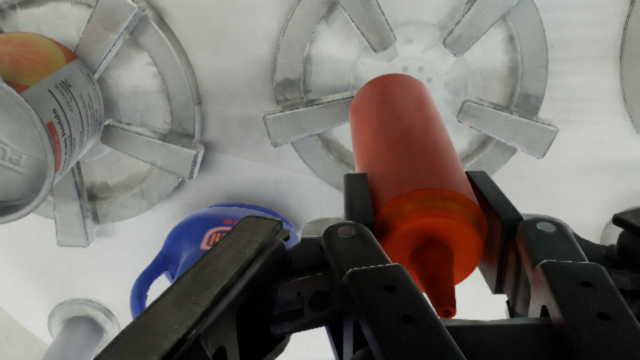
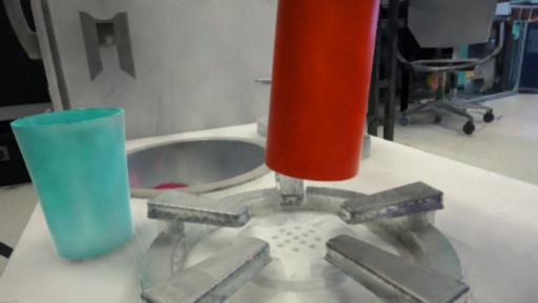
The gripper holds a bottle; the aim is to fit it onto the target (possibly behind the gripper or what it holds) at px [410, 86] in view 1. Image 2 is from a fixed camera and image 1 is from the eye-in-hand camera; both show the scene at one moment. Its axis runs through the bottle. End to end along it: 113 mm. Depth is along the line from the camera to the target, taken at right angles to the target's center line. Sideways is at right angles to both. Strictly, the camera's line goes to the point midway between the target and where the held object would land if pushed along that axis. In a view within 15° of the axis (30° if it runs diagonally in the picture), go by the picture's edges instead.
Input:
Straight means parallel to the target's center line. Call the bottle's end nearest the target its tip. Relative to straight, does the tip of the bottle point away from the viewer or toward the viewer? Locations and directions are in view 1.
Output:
toward
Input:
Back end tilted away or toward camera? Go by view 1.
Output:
away
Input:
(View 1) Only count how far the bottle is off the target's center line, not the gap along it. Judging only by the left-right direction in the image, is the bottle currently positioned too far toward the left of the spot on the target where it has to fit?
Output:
Yes
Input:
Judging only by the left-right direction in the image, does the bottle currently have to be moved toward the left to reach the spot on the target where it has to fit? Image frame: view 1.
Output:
No
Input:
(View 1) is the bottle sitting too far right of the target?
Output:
no
